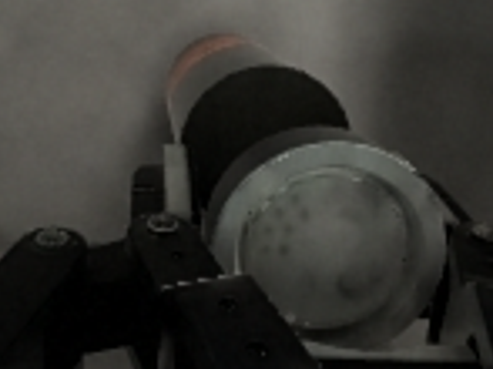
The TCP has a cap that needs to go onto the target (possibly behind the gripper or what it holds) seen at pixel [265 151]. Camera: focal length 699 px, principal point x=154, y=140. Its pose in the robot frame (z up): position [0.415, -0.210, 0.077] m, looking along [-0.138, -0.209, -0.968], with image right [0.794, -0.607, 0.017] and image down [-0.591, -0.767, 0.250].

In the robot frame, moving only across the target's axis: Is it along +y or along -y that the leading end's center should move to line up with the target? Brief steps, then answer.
Move right ≈ -3.1 mm, along [0.79, -0.61, 0.00]
Move down in the image ≈ -6.2 mm, along [-0.61, -0.79, 0.00]
y: -3.1 × -0.61 + -6.2 × -0.79 = 6.8 mm
So: +y
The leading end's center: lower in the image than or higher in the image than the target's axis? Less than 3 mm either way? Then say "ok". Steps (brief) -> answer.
Leading end at x=311, y=230, target at x=265, y=151
Gap along the axis ≈ 33.6 mm
Pushed straight on, it lands at x=277, y=176
Its miss has a component of 25.7 px down in the image
Scale that way ≈ 4.11 px/mm
Offset = 25.7 / 4.11 = 6.3 mm
So: Lower
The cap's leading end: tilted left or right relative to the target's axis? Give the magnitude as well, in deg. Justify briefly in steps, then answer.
Leading end at x=311, y=230
10 mm back along its center line: x=324, y=251
If it were straight, that would be at x=324, y=251
The difference has a component of 0.0 px left
At about 5.71 px/mm, that's 0.0 / 5.71 = 0.0 mm
Its rear end leans asin(0.0 / 10) = 0° that way
So: 0°
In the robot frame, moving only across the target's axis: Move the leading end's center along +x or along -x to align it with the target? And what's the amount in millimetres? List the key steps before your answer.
Move right ≈ -3.1 mm, along [0.79, -0.61, 0.00]
Move down in the image ≈ -6.2 mm, along [-0.61, -0.79, 0.00]
x: -3.1 × 0.79 + -6.2 × -0.61 = 1.3 mm
So: 1.3 mm +x
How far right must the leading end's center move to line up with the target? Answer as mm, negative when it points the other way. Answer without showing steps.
-3.1
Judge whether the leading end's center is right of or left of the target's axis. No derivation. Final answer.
Right
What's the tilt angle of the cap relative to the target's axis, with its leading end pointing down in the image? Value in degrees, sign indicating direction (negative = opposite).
0
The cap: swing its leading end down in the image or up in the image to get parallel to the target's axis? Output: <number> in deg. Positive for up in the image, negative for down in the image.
0
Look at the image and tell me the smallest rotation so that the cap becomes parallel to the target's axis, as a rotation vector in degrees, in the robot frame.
[0, 0, 0]
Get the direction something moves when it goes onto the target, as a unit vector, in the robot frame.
[0.00, 0.00, -1.00]
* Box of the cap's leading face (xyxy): [204, 126, 418, 325]
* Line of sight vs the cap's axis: 25°
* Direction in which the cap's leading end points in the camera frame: [-0.02, -0.25, 0.97]
